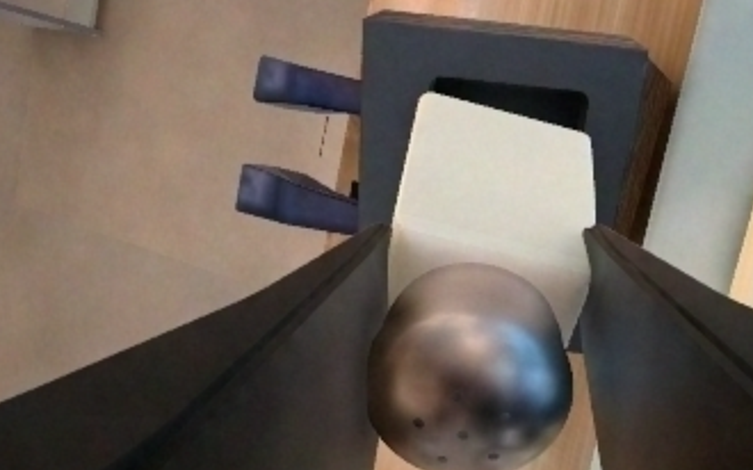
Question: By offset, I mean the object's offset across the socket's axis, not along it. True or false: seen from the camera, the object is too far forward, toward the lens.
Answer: True
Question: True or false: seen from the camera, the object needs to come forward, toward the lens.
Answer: False
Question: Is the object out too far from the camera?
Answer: No
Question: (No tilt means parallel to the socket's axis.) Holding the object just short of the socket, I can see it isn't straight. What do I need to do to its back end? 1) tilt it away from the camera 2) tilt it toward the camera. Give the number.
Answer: 2
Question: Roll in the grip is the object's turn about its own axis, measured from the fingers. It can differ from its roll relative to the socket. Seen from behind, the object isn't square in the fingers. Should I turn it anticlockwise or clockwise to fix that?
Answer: anticlockwise
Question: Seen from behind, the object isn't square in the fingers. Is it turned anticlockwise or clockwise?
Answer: clockwise
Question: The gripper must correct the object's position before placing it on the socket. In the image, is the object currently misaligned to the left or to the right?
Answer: To the left
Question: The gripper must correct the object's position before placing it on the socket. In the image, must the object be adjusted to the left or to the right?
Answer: To the right
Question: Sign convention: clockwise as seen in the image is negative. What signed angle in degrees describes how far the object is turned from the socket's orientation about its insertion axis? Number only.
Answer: -9
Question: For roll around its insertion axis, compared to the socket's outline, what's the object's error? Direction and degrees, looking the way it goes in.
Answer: Clockwise 9°
